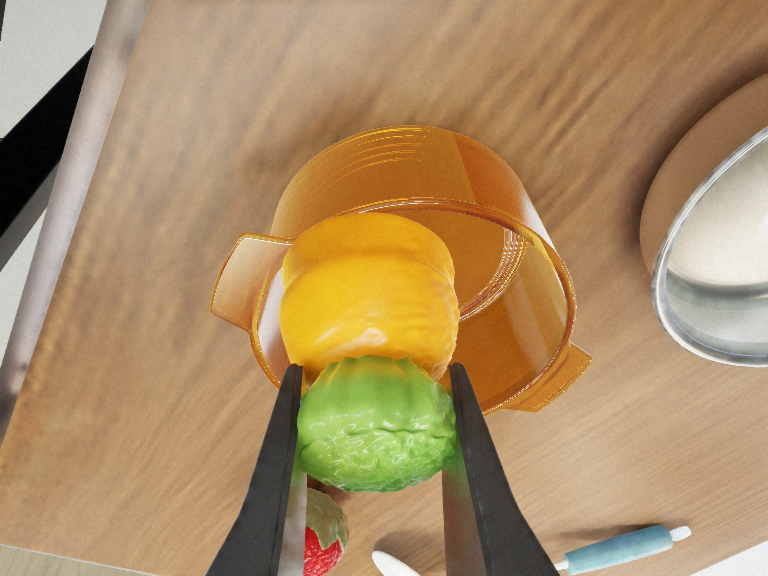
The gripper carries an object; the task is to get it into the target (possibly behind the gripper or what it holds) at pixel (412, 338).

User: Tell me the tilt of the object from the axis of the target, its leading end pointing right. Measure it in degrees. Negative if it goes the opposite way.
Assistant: 1

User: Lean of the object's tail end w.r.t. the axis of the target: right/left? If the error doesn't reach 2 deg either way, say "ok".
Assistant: ok

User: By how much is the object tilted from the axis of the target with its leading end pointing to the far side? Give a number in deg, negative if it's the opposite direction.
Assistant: -8

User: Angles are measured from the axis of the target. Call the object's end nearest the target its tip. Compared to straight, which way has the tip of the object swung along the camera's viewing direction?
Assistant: Toward the camera

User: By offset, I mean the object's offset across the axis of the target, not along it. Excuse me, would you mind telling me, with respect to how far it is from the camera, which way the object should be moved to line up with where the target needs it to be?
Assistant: Farther from the camera

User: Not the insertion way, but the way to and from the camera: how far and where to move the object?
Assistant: 27.0 mm farther from the camera

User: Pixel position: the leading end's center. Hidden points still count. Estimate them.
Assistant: (368, 273)

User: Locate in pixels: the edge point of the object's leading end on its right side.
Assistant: (454, 268)

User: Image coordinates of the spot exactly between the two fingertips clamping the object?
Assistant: (381, 379)

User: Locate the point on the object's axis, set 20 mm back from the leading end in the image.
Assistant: (370, 347)

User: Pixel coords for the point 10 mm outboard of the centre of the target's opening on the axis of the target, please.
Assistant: (415, 368)

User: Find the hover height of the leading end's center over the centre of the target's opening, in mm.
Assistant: 4.8

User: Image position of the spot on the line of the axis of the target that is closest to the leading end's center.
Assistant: (413, 352)

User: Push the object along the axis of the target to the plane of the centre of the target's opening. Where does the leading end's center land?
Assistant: (368, 259)
